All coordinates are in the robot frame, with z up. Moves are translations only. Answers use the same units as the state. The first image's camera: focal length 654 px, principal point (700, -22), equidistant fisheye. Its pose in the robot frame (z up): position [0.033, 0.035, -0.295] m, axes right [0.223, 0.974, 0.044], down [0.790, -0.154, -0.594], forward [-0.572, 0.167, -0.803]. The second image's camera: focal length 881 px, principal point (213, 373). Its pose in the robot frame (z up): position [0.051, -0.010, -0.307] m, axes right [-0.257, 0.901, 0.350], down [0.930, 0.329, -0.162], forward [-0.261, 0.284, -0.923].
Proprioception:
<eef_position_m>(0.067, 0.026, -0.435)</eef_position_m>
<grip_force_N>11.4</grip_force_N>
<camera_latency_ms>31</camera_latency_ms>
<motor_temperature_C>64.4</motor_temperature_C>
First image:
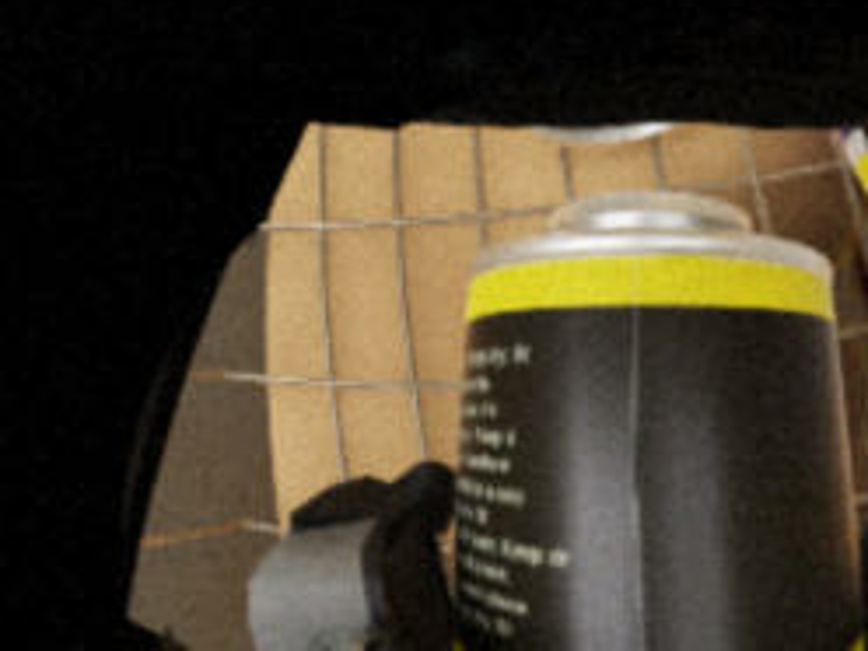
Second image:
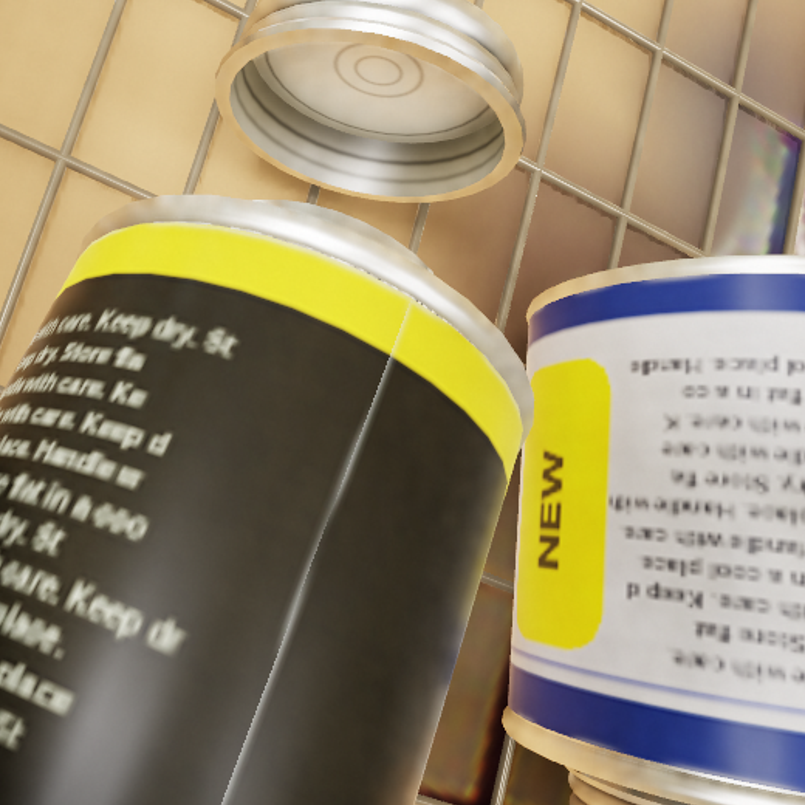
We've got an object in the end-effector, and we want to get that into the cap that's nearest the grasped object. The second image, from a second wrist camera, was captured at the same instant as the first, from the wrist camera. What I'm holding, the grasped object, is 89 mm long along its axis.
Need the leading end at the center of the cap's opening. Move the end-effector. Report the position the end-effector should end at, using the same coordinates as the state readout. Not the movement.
(0.040, 0.026, -0.433)
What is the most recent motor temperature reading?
64.4 C
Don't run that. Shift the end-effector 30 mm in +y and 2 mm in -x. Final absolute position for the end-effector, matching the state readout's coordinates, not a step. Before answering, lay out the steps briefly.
Now at (0.067, 0.026, -0.435)
Move by (-0.002, 0.030, 0.000)
x: 0.067 - 0.002 = 0.065
y: 0.026 + 0.030 = 0.056
z: -0.435 + 0.000 = -0.435
Final answer: (0.065, 0.056, -0.435)
